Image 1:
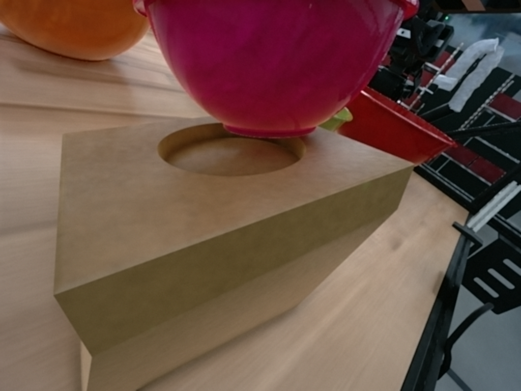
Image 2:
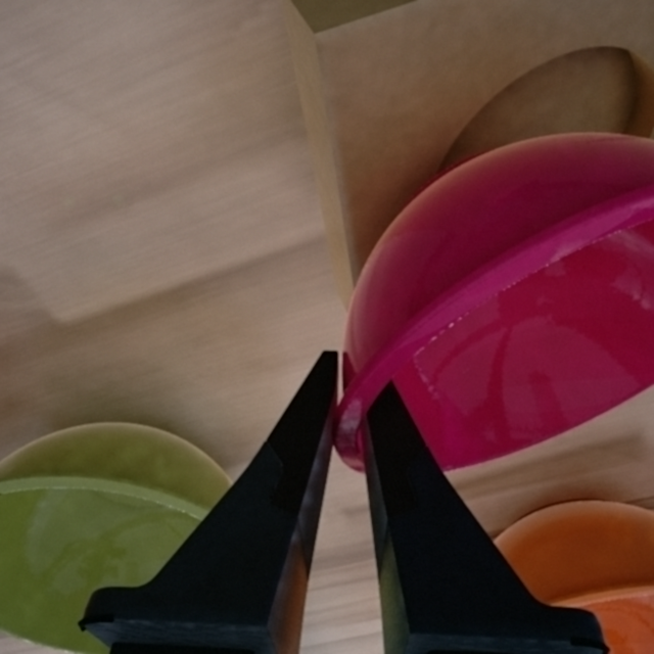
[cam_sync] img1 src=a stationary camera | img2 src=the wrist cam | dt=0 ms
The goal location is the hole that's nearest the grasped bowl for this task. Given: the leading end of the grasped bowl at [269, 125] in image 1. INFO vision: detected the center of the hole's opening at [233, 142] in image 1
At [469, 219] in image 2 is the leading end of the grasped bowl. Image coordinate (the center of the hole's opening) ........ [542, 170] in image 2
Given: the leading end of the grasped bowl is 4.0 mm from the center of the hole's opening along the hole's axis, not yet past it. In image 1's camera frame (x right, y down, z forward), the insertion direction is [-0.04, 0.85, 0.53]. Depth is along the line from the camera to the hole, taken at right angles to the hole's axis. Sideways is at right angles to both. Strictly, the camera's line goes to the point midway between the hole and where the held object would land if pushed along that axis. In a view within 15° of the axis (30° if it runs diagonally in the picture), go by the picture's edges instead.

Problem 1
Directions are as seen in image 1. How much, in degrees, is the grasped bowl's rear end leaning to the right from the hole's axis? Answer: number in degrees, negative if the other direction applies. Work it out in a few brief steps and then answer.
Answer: Leading end at [269, 125]
50 mm back along its center line: [273, 15]
If it were straight, that would be at [275, 14]
The difference has a component of 2.0 px to the left
At about 2.21 px/mm, that's 2.0 / 2.21 = 0.9 mm
Its rear end leans asin(0.9 / 50) = 1° that way, so its leading end points to the right
So: -1
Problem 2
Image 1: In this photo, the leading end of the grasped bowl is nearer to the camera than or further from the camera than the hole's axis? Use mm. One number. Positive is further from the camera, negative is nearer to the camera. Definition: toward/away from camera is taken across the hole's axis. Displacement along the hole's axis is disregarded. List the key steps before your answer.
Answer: Image 1: leading end at [269, 125], hole at [233, 142]
Image 2: leading end at [469, 219], hole at [542, 170]
Let g be the gap along the axis, d the offset away from image 1's camera, and s the offset to the right in image 1
s ≈ 18.7 mm
In image 1 it looks 9.0 mm out along the axis: 0.94 g + 0.35 d - 0.03 s = 9.0
In image 2 it looks -22.5 mm across the axis (right is positive): -0.92 d - 0.38 s = -22.5
Solving: g = 3.9 mm, d = 16.7 mm
So: 16.7
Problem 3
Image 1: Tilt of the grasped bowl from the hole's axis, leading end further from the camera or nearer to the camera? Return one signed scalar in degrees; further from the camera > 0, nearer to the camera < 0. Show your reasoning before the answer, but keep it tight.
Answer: If it were straight, the grasped bowl would be seen about 73° from end-on
It's seen about 78° from end-on
Its rear end leans 78 - 73 = 5° further from the camera, so its leading end points nearer to the camera
So: -5
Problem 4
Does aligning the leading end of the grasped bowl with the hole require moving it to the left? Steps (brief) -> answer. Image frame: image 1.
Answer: Leading end at [269, 125], hole at [233, 142]
Gap along the axis ≈ 4.0 mm
Pushed straight in, it lands at [269, 133]
Its miss has a component of 35.5 px to the right
Scale that way ≈ 1.89 px/mm
Offset = 35.5 / 1.89 = 18.8 mm
So: yes
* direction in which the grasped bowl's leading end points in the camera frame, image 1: [-0.02, 0.89, 0.46]
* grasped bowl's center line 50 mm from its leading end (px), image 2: [562, 364]
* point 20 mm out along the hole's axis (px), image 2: [583, 215]
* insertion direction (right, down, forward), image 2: [-0.34, -0.74, 0.58]
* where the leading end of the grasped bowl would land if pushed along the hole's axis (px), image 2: [463, 210]
